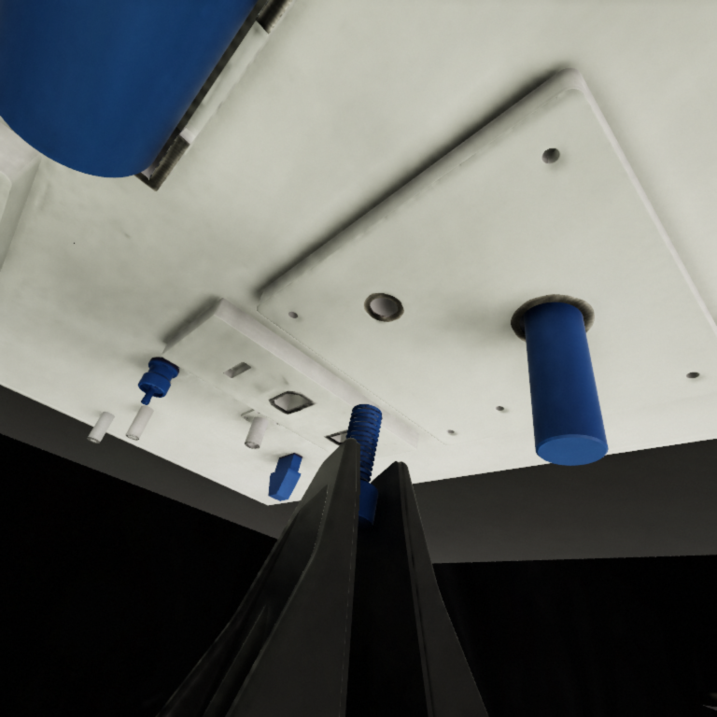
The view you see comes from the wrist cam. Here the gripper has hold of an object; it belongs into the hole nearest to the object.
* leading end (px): (367, 412)
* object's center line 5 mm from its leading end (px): (364, 429)
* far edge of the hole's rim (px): (381, 317)
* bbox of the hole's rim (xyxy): [369, 297, 397, 317]
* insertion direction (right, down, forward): [0.20, -0.80, 0.57]
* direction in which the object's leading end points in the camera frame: [0.19, -0.79, 0.58]
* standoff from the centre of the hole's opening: 39 mm
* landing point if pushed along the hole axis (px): (390, 303)
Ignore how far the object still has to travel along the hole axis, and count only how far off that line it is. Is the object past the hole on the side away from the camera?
No
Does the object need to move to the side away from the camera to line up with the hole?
Yes
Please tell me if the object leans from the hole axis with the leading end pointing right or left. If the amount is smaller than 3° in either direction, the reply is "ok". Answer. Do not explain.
ok
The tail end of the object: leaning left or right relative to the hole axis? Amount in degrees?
0°
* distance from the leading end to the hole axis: 3 mm
